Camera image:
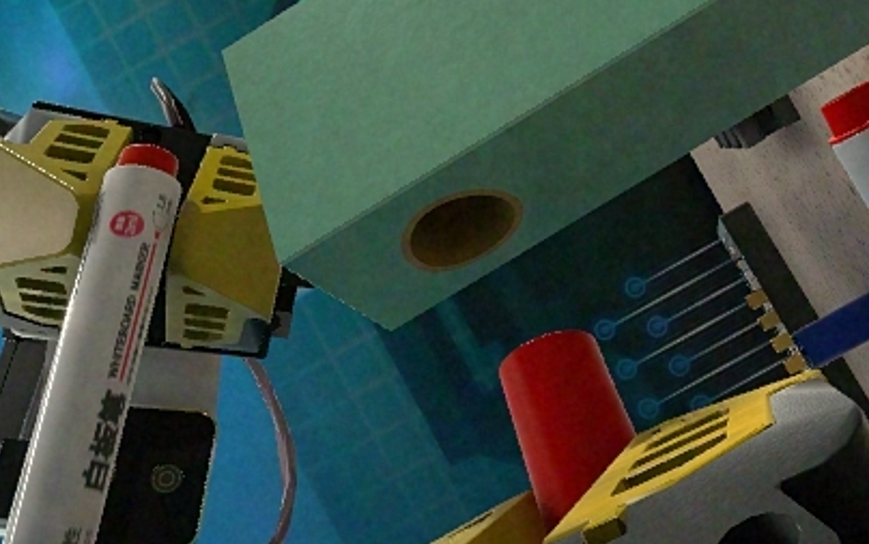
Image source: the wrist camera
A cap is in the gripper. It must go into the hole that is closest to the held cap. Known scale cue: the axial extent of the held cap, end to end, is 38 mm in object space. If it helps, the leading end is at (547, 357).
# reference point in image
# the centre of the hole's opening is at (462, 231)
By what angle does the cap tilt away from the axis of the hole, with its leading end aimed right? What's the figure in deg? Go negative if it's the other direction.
+4
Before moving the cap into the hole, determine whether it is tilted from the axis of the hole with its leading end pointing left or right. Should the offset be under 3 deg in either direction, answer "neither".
Right
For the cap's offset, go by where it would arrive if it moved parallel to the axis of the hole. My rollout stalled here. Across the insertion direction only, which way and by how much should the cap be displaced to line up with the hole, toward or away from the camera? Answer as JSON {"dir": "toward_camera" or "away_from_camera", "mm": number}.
{"dir": "toward_camera", "mm": 9.2}
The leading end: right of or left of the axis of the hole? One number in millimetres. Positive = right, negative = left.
+4.2
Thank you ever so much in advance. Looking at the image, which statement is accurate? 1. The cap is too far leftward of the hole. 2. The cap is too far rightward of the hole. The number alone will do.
2
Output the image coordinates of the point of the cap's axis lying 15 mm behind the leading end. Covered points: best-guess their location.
(580, 448)
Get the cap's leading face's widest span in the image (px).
102
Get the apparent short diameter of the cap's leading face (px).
44
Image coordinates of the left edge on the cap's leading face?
(499, 375)
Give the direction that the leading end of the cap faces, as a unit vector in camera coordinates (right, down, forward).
[-0.33, -0.75, 0.57]
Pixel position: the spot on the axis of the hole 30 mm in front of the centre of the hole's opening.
(532, 397)
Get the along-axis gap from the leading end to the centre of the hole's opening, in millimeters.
21.3
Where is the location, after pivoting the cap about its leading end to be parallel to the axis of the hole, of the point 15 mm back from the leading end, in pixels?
(587, 445)
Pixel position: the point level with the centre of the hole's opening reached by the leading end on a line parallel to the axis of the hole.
(499, 249)
